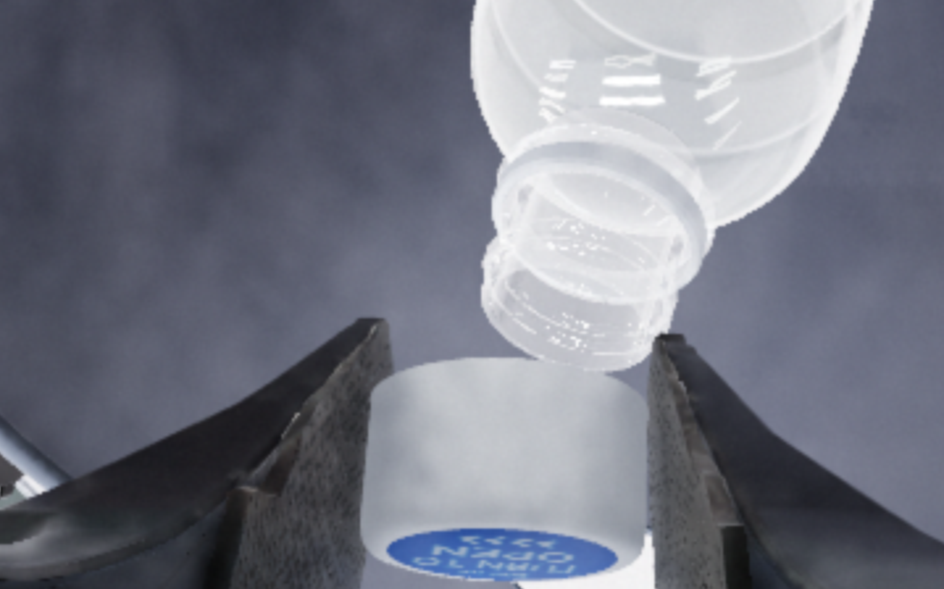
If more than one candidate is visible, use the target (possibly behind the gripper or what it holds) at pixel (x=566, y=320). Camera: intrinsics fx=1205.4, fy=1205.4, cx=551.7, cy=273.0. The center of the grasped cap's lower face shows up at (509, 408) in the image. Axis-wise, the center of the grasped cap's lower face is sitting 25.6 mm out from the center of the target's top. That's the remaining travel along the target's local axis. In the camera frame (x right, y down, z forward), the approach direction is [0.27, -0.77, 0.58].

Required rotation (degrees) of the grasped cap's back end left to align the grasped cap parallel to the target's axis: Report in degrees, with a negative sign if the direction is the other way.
+15.5
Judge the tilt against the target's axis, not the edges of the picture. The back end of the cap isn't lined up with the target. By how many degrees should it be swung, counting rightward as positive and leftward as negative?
-15.5°
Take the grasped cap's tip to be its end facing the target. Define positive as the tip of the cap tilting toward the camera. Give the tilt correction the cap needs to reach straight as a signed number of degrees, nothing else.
-9.2
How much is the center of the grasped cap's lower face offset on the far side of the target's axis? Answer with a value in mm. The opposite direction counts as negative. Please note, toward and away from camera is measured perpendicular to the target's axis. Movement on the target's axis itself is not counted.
-17.7
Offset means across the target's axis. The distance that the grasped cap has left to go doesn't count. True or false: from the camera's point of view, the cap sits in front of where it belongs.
True
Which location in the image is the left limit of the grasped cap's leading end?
(369, 399)
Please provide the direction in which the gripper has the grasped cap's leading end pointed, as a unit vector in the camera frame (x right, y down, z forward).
[0.03, -0.90, 0.44]
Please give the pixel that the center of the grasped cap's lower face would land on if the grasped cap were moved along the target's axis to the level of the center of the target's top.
(568, 237)
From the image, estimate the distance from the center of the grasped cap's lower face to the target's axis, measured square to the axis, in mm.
18.0 mm
